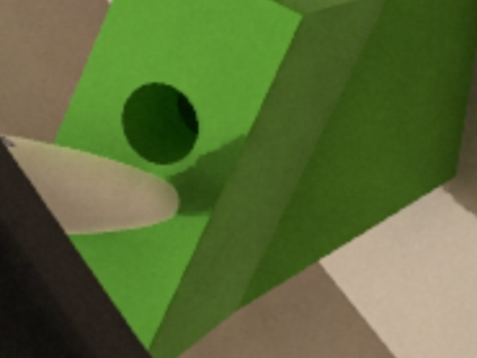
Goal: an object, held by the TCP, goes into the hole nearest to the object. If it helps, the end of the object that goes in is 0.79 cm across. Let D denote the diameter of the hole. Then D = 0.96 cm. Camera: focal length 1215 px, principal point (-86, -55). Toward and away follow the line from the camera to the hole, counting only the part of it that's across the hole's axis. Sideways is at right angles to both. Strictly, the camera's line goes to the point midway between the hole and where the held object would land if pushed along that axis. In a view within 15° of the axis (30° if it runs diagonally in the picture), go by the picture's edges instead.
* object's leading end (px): (162, 200)
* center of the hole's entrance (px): (159, 123)
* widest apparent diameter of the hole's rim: 84 px
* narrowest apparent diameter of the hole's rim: 74 px
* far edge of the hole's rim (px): (126, 139)
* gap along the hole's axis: 2 mm
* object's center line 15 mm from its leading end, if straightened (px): (103, 231)
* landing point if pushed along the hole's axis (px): (167, 198)
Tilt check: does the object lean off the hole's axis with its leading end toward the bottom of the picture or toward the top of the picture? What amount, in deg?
down, 14°
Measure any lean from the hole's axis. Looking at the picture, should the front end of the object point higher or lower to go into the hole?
higher
